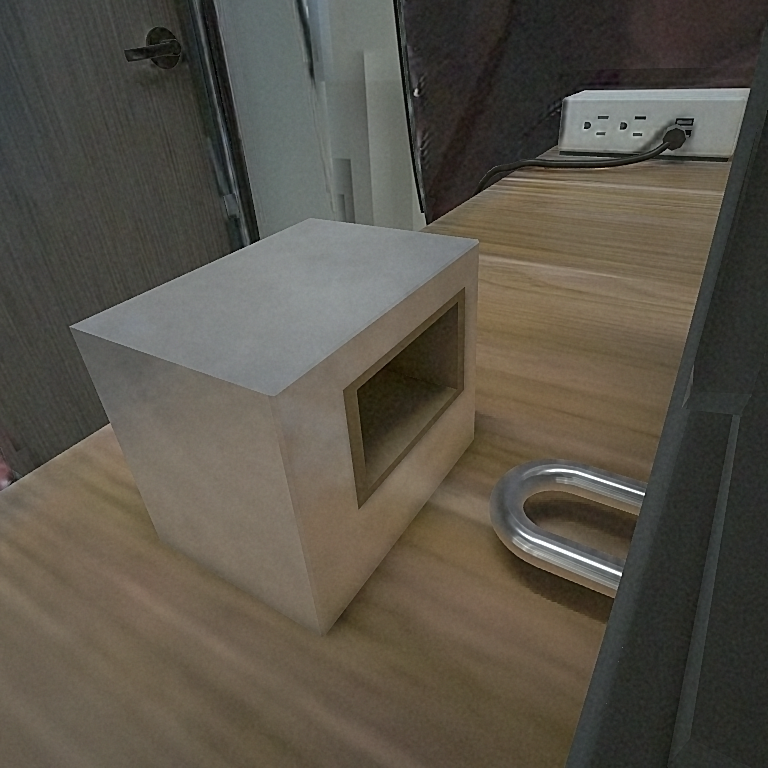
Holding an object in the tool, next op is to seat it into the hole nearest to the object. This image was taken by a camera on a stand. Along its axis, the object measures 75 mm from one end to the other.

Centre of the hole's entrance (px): (415, 389)
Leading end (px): (494, 488)
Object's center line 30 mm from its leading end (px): (620, 532)
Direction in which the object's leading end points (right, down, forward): [-0.84, -0.24, 0.48]
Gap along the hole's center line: 18.9 mm
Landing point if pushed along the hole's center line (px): (427, 464)
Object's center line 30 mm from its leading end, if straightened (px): (620, 533)

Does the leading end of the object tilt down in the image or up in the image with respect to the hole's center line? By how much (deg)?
Down, 1°

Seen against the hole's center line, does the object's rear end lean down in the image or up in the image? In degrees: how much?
Up, 1°

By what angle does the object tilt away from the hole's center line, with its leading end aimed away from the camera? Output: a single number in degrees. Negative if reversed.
0

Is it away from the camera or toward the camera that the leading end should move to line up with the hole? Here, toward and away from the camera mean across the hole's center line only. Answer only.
Toward

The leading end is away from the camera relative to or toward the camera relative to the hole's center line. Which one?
Away
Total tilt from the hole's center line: 1°
